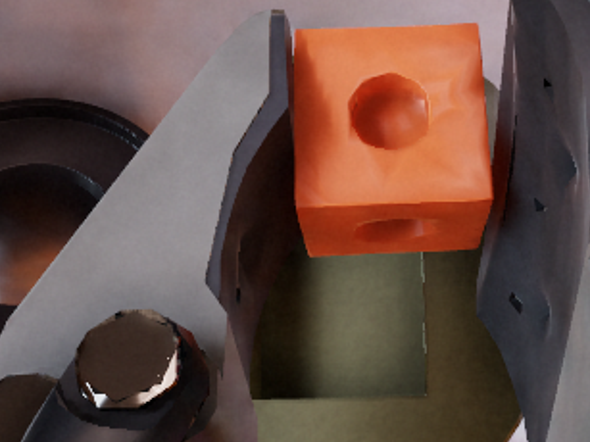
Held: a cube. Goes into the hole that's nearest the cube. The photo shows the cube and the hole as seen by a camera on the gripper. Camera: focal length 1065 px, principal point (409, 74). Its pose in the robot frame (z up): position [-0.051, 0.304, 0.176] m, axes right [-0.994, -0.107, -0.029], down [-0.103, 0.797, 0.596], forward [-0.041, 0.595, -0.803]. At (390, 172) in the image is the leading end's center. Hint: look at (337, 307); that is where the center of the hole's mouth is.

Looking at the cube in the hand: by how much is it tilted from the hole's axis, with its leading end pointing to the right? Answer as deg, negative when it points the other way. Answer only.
-1
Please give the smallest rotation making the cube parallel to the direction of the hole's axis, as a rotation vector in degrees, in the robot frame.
[-5, 0, 1]
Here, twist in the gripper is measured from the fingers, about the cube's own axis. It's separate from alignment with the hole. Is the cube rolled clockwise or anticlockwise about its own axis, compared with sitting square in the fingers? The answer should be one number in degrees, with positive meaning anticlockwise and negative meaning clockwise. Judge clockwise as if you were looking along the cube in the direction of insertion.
1
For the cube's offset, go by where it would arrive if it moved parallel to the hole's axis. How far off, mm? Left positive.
-7.5 mm
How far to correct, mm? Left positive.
7.5 mm
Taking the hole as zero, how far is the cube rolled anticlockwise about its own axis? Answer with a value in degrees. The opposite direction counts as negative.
2
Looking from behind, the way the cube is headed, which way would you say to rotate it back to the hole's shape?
Clockwise.
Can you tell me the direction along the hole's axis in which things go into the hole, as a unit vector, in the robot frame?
[-0.08, 0.82, -0.57]
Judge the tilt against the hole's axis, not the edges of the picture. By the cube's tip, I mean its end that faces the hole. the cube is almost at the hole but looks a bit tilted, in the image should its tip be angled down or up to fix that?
its tip should be angled up.
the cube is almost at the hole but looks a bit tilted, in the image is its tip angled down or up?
its tip is angled down.
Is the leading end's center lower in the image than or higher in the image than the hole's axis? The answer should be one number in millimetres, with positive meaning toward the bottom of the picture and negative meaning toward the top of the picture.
-13.3
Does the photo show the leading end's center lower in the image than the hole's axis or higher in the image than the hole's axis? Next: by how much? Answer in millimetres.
higher, 13.3 mm
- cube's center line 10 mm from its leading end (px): (390, 143)
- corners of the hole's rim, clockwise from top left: (252, 222), (421, 218), (426, 396), (247, 400)
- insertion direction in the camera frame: [0.00, 0.33, 0.95]
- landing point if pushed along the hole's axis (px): (393, 209)
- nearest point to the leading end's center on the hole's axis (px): (324, 284)
